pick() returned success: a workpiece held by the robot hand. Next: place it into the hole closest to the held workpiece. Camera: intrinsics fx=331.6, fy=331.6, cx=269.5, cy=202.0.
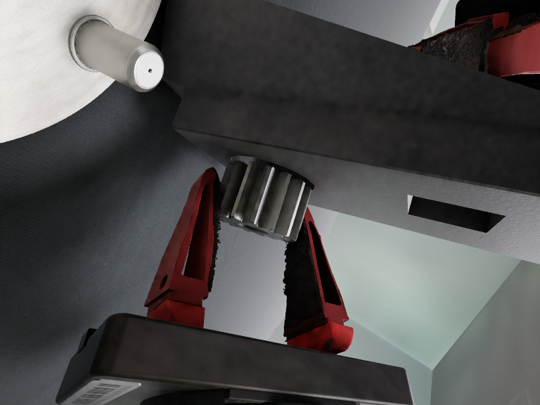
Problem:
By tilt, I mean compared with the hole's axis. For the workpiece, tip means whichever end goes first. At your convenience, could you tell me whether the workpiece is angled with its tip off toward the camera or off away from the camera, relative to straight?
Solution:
Away
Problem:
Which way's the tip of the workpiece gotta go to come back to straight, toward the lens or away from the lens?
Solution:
Toward
